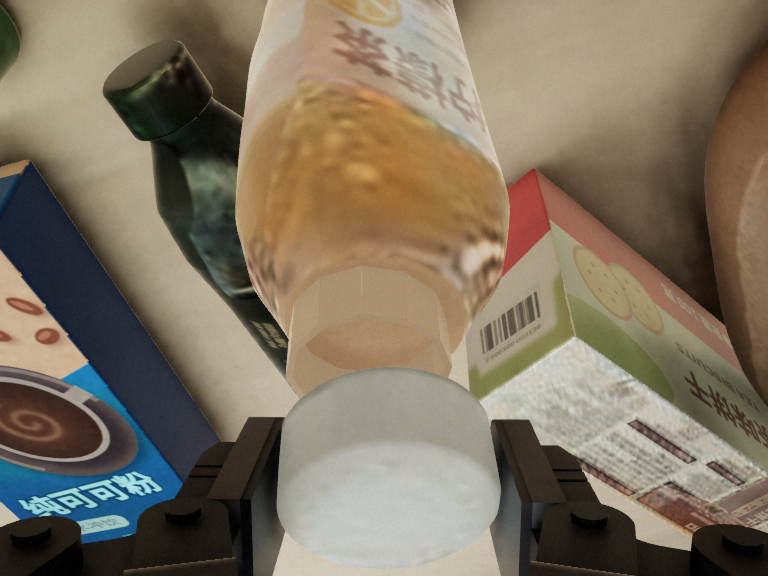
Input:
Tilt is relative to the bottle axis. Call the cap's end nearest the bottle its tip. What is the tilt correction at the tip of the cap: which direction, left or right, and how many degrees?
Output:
Right, 1.7°

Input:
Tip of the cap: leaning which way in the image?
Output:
Left

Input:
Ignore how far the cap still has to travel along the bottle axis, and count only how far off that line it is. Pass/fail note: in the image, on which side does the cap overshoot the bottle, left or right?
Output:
Right
